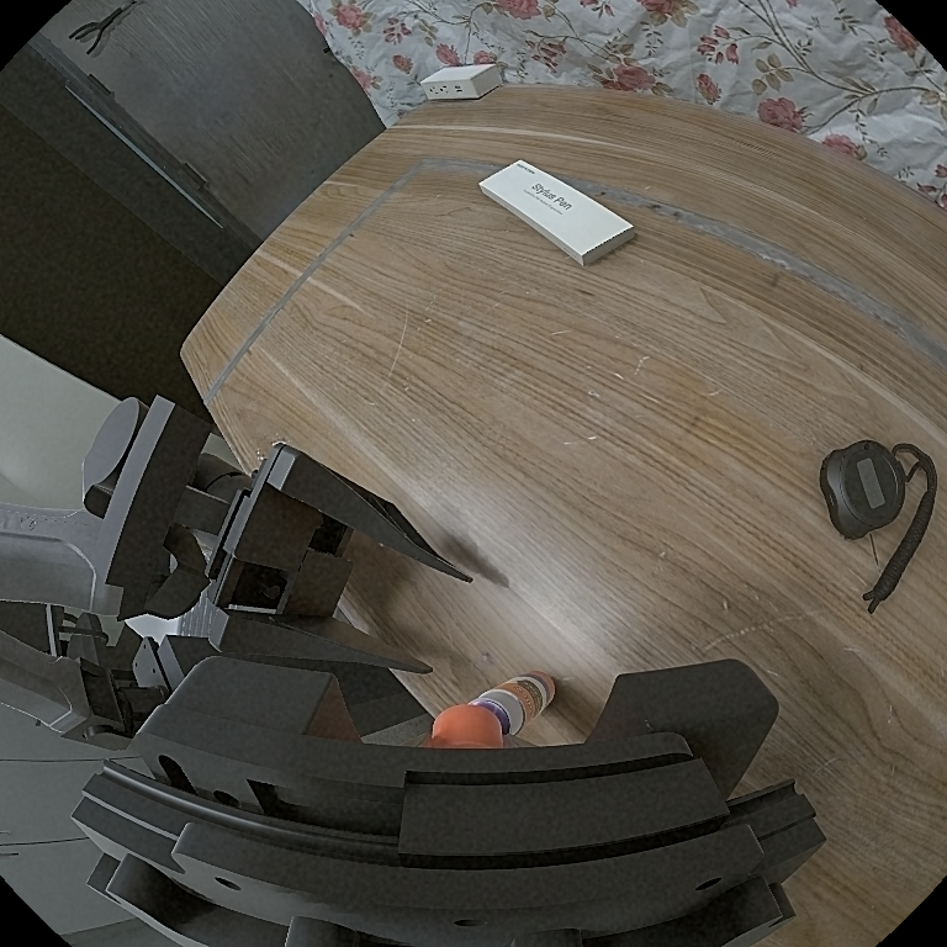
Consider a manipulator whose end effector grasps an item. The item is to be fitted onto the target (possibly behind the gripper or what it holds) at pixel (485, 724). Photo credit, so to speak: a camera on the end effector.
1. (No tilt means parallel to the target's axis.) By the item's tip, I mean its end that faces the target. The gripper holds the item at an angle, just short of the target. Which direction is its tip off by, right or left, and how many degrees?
Left, 20.3 degrees
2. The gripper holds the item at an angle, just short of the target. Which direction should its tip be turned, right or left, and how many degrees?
Right, 20.3 degrees
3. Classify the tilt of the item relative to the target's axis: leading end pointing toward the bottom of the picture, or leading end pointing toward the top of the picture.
up
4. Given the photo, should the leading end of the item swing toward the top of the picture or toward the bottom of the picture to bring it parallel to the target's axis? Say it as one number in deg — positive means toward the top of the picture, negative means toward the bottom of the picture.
-22.0
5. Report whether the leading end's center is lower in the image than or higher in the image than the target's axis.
higher
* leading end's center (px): [467, 730]
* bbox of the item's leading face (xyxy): [432, 703, 501, 755]
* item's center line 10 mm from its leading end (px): [467, 746]
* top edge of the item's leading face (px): [467, 703]
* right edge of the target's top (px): [512, 725]
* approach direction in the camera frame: [0.36, 0.31, 0.88]
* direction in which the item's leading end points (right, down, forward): [-0.02, -0.05, 1.00]
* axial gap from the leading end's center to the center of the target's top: 21.5 mm
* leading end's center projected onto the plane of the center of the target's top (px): [485, 719]
